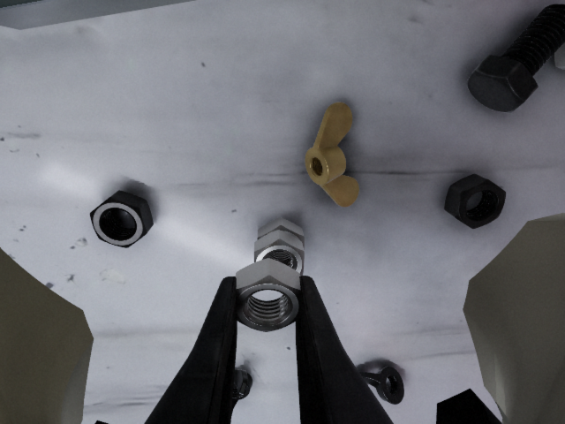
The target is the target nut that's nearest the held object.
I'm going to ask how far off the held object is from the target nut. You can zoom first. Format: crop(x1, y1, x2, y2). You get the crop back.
crop(200, 180, 380, 360)
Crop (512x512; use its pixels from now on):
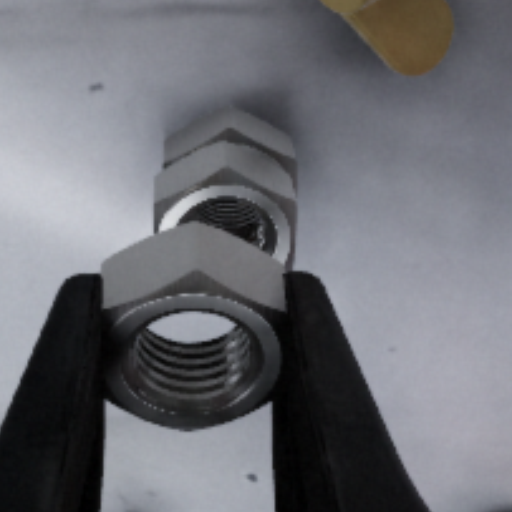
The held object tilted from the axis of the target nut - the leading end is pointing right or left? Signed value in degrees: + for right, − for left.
0.7
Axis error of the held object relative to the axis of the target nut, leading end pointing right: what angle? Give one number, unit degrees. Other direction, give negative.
0.7
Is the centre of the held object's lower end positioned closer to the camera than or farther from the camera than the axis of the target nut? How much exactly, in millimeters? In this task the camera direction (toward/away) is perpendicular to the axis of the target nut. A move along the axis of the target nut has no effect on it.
closer, 9 mm
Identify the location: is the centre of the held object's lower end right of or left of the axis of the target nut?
left
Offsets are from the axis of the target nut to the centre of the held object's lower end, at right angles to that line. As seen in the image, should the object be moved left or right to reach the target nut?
Right
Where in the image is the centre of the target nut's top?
(224, 242)
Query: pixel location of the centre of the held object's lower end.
(191, 296)
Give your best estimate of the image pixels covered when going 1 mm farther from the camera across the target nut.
5.2
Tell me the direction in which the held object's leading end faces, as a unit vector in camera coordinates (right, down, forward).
[-0.05, -0.47, 0.88]
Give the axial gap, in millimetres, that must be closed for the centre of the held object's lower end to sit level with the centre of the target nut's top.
26 mm
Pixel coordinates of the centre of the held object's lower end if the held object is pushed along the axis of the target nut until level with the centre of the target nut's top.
(188, 198)
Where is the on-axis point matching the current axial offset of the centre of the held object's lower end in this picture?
(233, 346)
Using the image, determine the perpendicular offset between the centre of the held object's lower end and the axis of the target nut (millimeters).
10 mm
